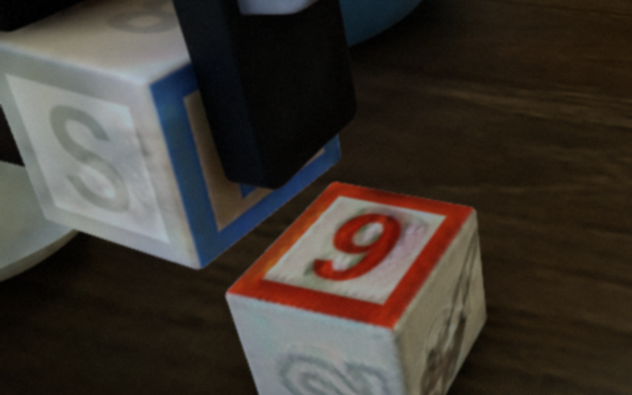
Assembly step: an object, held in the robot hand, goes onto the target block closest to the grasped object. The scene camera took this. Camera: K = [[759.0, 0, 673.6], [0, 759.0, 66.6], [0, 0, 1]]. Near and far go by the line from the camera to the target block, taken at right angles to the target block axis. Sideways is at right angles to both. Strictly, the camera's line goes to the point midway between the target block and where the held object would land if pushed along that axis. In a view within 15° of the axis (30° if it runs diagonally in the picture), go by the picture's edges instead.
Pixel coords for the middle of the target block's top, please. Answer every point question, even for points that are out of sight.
(359, 245)
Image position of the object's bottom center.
(205, 188)
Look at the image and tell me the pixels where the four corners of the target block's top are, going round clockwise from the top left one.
(332, 178), (478, 204), (393, 331), (218, 293)
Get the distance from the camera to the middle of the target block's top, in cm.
14.3 cm
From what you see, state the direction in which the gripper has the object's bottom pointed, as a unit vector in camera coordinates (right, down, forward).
[-0.06, 0.88, 0.48]
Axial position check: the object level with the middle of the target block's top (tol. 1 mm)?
No
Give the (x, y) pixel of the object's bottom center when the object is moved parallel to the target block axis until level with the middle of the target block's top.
(228, 256)
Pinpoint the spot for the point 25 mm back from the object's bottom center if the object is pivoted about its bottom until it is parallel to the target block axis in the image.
(158, 48)
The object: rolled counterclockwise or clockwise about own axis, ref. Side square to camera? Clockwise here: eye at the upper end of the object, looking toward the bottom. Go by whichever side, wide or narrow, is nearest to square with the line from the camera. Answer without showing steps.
Counterclockwise
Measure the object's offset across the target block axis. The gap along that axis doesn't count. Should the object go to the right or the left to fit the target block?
It should go to the right.
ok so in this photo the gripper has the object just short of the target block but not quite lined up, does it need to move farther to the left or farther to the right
farther to the right
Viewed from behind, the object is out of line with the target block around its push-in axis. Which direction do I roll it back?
Counterclockwise
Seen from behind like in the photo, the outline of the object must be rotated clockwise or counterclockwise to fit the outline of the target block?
counterclockwise
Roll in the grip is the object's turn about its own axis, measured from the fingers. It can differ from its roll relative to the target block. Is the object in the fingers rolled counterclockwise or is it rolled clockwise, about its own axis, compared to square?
Clockwise
